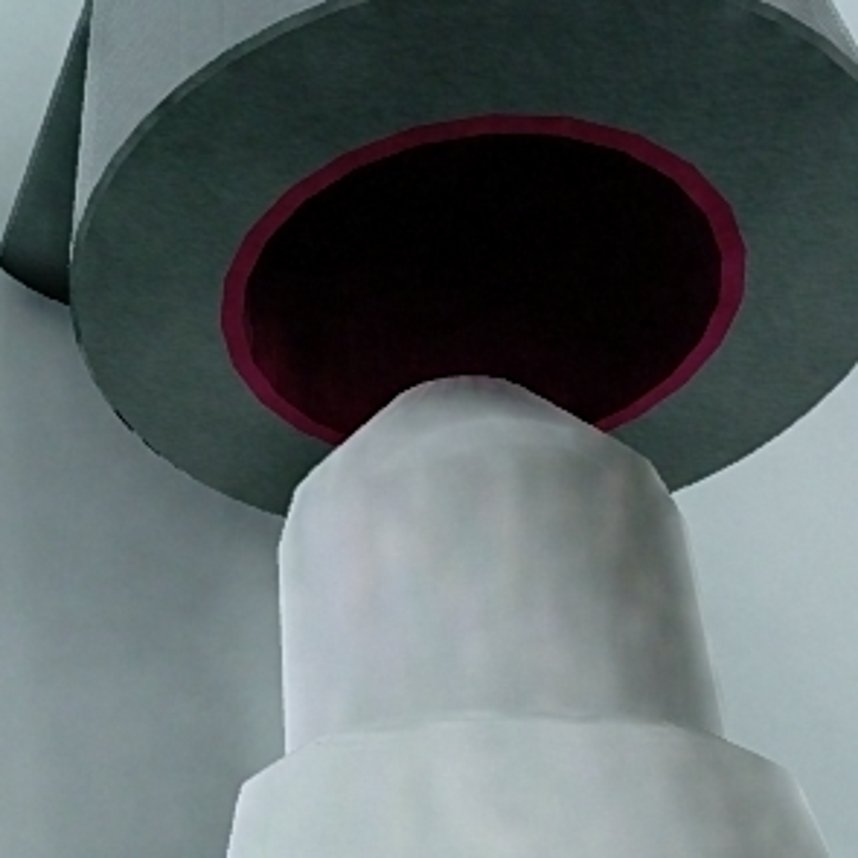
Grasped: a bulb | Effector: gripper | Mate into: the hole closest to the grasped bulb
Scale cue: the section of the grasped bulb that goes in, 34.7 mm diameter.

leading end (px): (460, 409)
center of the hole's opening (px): (475, 311)
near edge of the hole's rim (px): (446, 139)
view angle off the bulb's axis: 63 deg
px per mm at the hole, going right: 13.5
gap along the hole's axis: 11 mm
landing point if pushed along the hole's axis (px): (440, 291)
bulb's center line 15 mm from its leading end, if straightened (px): (493, 599)
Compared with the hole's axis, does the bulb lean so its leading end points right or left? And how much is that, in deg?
3 deg right
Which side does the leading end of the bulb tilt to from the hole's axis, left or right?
right
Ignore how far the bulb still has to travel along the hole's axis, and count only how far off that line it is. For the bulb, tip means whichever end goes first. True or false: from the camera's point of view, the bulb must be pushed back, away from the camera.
True
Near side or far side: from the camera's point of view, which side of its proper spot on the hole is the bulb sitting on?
Near side
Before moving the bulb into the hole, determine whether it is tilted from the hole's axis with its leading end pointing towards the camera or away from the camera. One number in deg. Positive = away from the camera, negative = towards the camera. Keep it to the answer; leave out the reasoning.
-11
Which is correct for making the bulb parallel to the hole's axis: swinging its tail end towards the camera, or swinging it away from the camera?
towards
